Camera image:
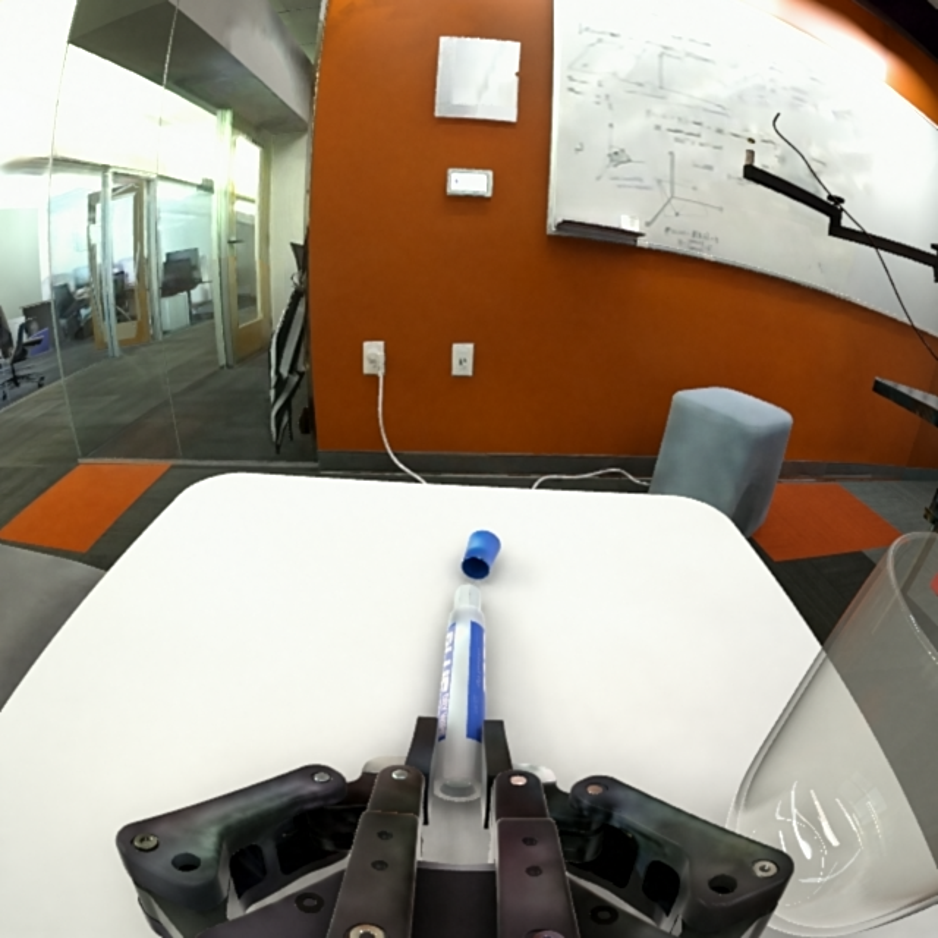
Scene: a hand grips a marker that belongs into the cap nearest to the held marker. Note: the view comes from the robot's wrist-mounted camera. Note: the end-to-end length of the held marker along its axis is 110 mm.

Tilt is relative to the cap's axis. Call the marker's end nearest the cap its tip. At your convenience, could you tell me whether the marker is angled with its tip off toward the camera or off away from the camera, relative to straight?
Away
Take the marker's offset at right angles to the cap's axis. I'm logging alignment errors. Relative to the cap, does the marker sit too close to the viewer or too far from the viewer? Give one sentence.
It sits too far from the viewer.
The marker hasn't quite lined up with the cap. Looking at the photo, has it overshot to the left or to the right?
It has overshot to the right.
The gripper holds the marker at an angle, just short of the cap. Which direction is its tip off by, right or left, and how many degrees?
Left, 10 degrees
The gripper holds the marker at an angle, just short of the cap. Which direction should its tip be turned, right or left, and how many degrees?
Right, 10 degrees
